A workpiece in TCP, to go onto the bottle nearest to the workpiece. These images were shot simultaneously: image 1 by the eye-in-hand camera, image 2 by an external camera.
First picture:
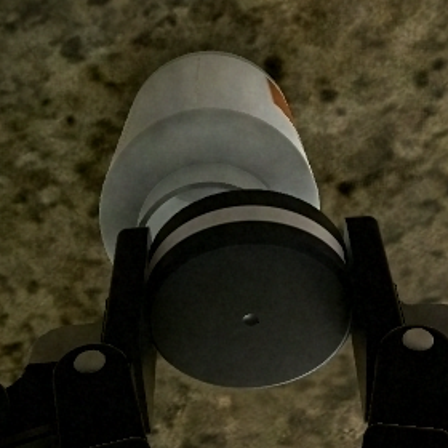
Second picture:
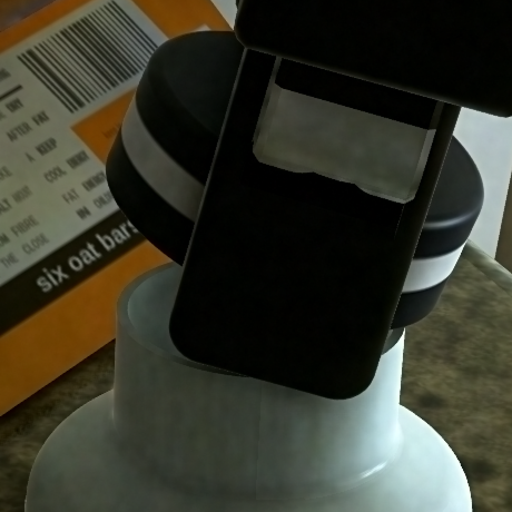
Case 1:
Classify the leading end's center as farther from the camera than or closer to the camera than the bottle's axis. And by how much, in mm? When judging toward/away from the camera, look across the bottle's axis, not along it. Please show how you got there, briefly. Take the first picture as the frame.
The first picture: leading end at (247, 267), bottle at (210, 255)
The second picture: leading end at (273, 230), bottle at (261, 312)
Let g be the gap along the axis, d the offset away from the first picture's camera, and s the offset to the right in the first picture
s ≈ 7.4 mm
In the first picture it looks 2.4 mm out along the axis: 0.37 g + 0.93 d - 0.05 s = 2.4
In the second picture it looks 9.2 mm out along the axis: 0.9 g - 0.03 d + 0.44 s = 9.2
Solving: g = 6.6 mm, d = 0.3 mm
Answer: farther, 0.3 mm
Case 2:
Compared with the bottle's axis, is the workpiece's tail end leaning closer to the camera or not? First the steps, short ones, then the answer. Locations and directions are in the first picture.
If it were straight, the workpiece would be seen about 23° from end-on
It's seen about 42° from end-on
Its tail end leans 42 - 23 = 19° farther from the camera, so its leading end points closer to the camera
Answer: no
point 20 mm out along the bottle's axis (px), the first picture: (210, 296)
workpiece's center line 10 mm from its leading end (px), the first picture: (249, 303)
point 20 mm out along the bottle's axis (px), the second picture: (271, 144)
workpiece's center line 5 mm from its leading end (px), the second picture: (290, 192)
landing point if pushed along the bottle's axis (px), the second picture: (270, 284)
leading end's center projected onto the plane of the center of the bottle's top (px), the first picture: (246, 255)
